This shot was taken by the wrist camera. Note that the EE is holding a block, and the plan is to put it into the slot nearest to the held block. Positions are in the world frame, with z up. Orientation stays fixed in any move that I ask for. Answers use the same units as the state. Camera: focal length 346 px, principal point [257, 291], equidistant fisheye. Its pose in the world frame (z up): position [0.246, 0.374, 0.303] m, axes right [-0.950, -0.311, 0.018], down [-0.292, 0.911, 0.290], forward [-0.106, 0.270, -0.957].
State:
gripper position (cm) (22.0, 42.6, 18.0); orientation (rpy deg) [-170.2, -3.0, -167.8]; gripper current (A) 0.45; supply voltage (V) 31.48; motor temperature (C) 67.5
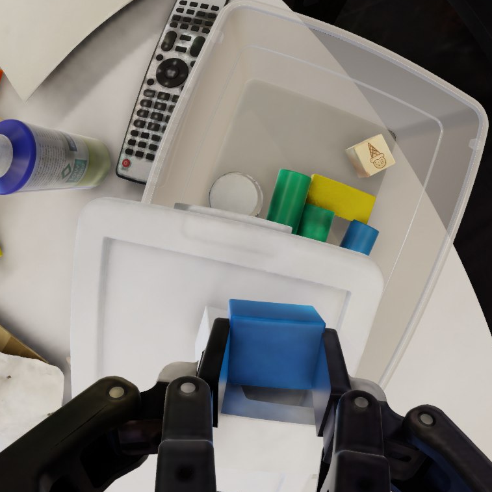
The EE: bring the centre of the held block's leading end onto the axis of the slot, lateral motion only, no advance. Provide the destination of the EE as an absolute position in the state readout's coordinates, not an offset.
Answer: (21.2, 42.6, 18.1)

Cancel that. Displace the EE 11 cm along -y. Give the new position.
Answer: (22.0, 31.6, 18.0)
